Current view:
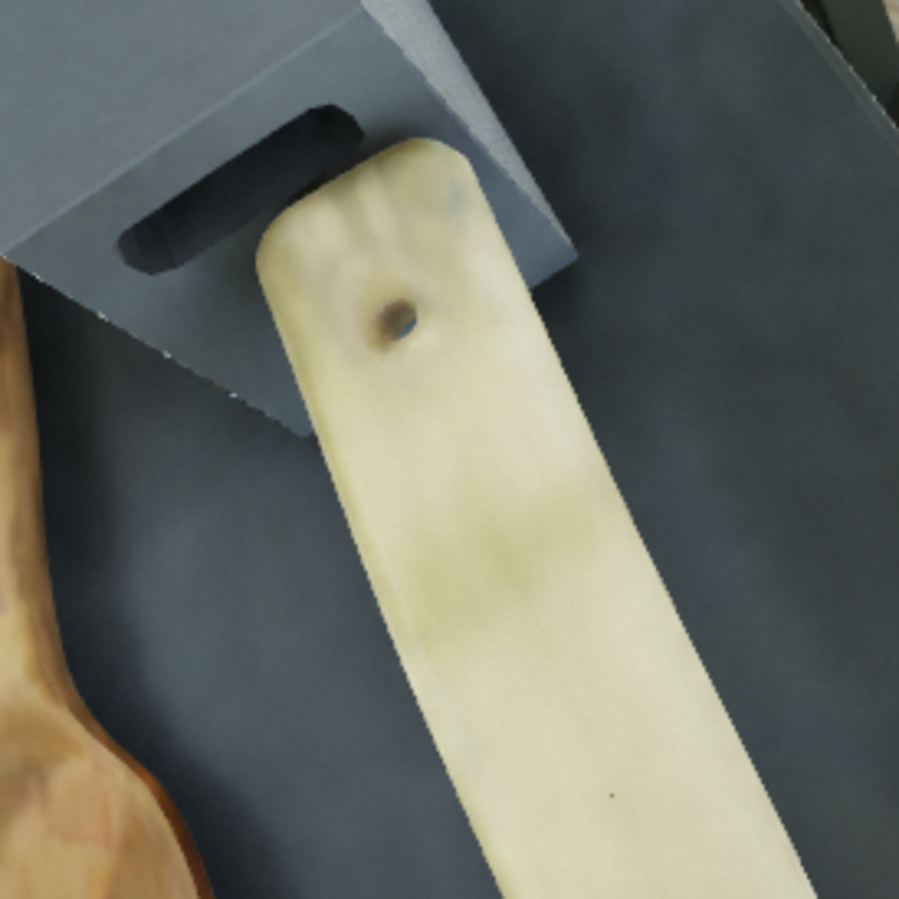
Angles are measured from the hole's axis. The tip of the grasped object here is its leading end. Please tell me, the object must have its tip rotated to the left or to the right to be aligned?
To the left.
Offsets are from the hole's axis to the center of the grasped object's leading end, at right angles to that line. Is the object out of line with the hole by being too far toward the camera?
No
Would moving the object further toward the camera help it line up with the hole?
Yes
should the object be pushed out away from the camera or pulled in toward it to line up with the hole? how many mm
pulled in toward the camera, 3 mm
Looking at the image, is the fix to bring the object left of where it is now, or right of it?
The fix is to bring it left.
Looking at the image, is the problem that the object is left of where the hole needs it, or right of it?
It's right of it.
